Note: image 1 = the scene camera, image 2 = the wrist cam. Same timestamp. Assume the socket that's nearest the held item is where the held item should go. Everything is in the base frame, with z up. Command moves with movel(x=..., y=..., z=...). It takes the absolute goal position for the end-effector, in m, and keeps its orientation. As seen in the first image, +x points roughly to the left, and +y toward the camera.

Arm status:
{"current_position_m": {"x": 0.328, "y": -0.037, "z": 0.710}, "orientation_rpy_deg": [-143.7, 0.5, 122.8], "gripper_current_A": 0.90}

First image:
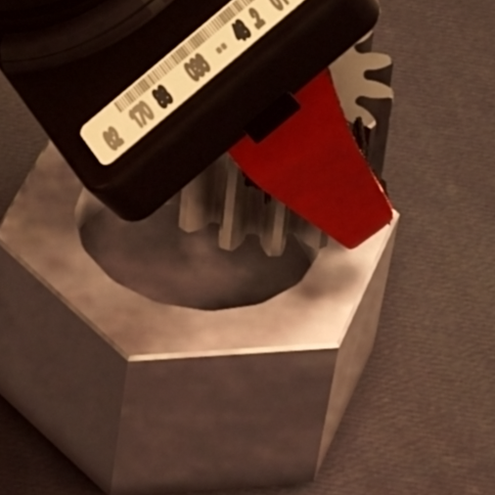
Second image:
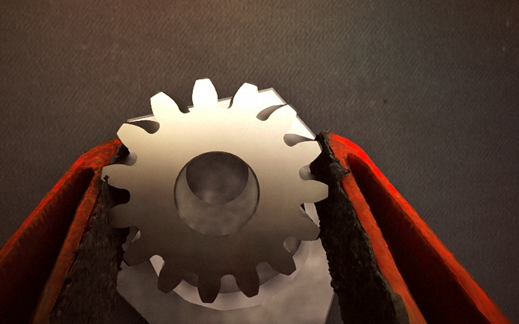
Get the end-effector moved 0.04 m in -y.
movel(x=0.328, y=-0.077, z=0.710)
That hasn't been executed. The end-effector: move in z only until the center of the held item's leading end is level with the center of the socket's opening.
movel(x=0.328, y=-0.037, z=0.705)
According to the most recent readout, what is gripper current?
0.90 A
